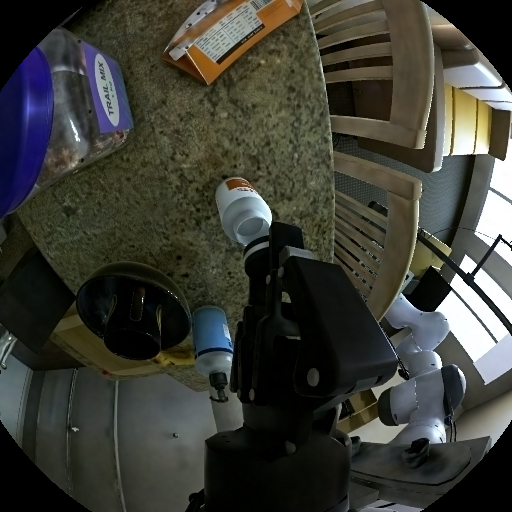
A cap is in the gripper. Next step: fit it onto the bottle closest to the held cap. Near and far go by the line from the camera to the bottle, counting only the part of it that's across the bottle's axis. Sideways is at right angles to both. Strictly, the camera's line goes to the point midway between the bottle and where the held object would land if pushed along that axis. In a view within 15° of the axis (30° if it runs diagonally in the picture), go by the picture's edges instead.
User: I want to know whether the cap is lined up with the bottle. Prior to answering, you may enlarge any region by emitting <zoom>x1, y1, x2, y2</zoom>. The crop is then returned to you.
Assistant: <zoom>200, 160, 330, 290</zoom>
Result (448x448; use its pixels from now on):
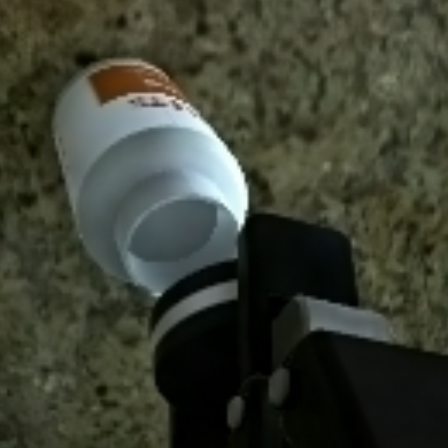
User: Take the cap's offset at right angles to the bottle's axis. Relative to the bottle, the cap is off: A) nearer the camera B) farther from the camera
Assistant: A
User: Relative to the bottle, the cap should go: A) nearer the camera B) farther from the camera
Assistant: B
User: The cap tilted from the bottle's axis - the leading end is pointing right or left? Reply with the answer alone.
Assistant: right
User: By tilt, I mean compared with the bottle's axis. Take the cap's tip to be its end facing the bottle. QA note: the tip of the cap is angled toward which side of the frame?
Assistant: Right
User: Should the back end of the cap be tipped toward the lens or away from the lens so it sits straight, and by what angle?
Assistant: Toward the lens, 14°
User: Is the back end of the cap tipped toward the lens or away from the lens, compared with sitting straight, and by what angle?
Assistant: Away from the lens, 14°
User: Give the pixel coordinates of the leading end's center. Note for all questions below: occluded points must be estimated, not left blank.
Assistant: [242, 317]
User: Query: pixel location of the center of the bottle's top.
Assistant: [183, 248]
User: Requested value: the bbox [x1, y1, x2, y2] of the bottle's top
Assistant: [124, 194, 239, 299]
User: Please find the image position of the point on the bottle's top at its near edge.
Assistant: [158, 202]
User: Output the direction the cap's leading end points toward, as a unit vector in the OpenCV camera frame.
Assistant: [-0.10, -0.82, 0.57]
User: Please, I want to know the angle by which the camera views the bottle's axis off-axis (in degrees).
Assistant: 33°
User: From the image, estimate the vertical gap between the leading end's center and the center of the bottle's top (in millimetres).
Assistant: 41.9 mm
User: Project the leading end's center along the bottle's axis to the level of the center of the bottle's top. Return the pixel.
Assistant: [192, 225]
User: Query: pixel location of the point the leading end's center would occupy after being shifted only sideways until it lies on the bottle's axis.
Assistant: [231, 344]
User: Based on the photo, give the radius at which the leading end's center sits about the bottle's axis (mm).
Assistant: 7.1 mm
